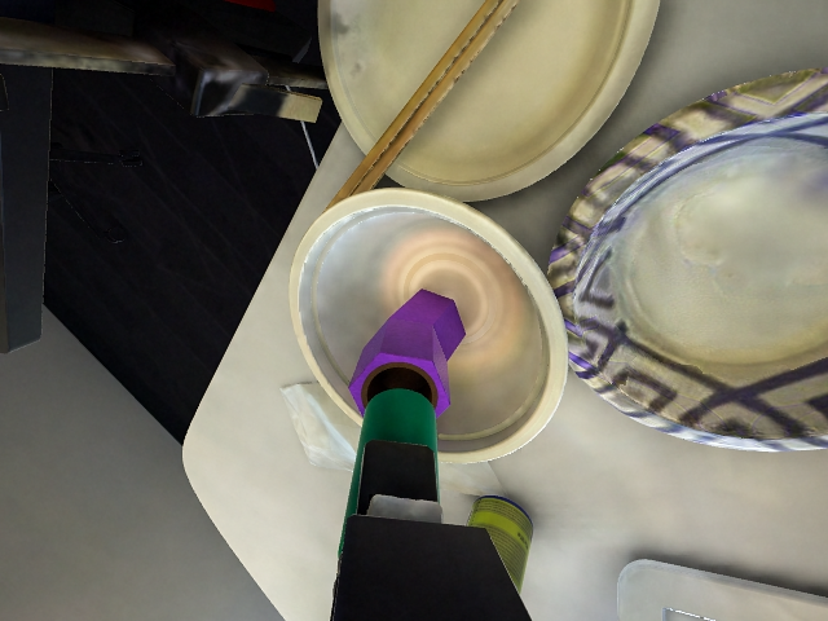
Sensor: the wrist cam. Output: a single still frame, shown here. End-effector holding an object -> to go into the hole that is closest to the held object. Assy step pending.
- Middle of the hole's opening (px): (399, 396)
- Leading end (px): (400, 417)
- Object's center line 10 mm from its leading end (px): (398, 434)
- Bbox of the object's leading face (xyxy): [364, 387, 435, 443]
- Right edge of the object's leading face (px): (435, 420)
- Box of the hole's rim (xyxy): [366, 367, 432, 424]
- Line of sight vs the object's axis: 41°
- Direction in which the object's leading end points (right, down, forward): [0.01, -0.43, 0.90]
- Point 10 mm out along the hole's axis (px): (397, 408)
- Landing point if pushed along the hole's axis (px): (403, 391)
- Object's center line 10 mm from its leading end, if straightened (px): (398, 431)

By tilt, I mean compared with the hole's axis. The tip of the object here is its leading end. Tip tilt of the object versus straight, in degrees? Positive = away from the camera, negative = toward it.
-6°

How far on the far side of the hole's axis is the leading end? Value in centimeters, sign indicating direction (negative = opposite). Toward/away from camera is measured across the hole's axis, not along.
-0.3

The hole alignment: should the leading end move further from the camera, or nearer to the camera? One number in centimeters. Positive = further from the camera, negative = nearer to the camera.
0.3

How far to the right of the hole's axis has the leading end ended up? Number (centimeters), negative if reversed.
0.1

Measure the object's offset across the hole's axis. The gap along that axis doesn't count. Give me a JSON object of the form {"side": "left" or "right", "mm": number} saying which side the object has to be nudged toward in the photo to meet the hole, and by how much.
{"side": "left", "mm": 1}
